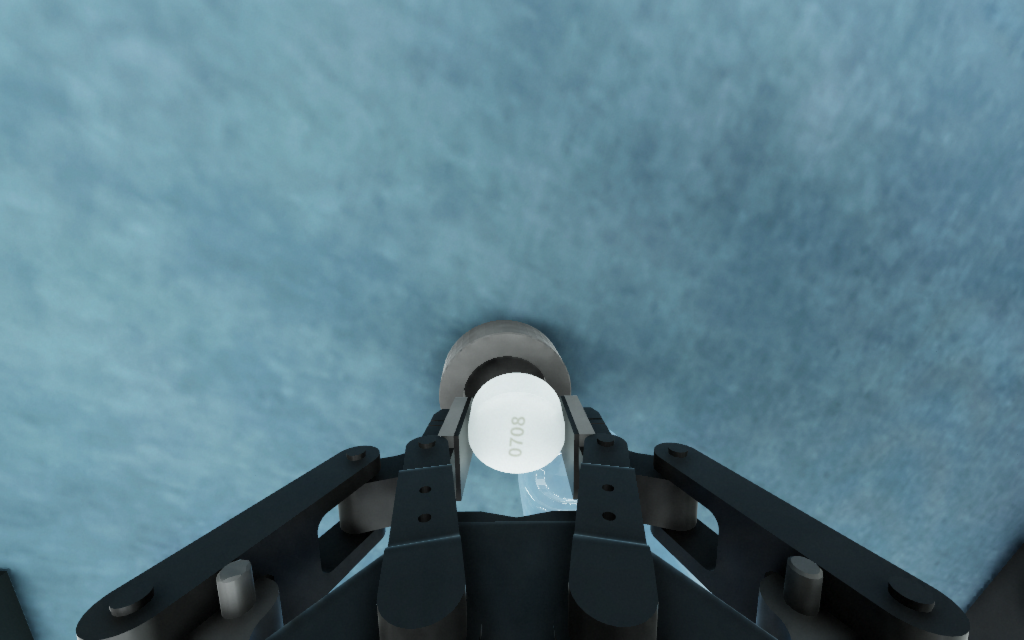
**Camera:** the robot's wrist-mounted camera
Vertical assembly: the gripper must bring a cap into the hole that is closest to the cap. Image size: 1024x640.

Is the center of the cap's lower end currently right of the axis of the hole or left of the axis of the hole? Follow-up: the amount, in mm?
3 mm right

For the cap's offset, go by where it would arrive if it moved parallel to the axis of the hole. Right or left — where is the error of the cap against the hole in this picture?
Right

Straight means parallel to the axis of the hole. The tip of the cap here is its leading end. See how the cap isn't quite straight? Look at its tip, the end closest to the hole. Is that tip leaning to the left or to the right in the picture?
Right

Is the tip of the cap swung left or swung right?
It's swung right.

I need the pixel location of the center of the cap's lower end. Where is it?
(516, 410)

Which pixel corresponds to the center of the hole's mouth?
(506, 396)

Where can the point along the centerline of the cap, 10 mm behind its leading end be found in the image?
(516, 425)

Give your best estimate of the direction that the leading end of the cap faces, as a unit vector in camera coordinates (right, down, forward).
[0.00, -0.37, 0.93]

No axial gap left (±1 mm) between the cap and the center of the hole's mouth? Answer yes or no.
no

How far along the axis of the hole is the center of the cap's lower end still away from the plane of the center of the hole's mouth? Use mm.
13 mm

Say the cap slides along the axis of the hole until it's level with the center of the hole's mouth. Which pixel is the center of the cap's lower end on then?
(513, 395)

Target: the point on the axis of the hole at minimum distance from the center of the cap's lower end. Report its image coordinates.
(508, 411)

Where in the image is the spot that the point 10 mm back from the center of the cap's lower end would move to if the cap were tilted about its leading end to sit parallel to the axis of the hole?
(518, 423)
